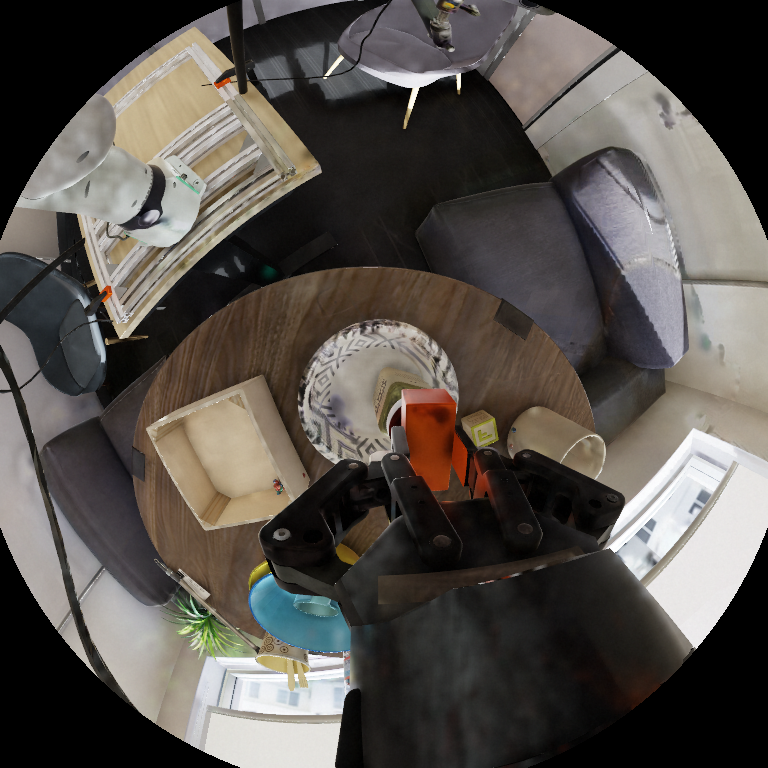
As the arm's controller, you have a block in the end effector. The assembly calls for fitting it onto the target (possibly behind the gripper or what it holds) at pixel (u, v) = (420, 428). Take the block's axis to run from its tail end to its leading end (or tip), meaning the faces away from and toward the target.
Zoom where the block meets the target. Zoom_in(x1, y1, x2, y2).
zoom_in(350, 360, 480, 490)
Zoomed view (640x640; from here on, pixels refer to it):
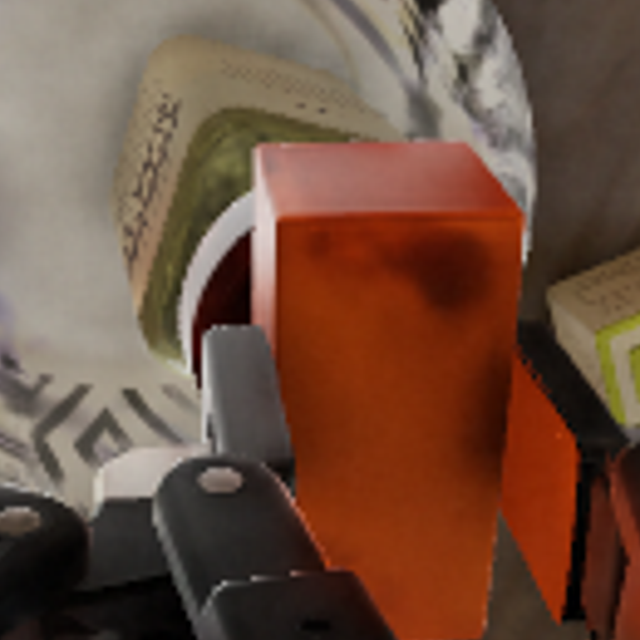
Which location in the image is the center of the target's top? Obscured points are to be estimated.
(346,339)
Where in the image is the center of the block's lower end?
(355,347)
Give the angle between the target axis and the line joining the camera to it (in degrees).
26
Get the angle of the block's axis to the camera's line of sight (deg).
27
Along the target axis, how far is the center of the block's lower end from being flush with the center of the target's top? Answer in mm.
3.0 mm
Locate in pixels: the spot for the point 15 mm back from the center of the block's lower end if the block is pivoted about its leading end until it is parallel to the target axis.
(382,391)
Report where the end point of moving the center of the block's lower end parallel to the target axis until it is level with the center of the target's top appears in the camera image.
(350,339)
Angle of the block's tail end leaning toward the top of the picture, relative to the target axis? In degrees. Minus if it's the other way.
-3
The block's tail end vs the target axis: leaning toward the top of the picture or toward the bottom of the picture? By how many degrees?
3 degrees down
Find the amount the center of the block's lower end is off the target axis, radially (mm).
0.7
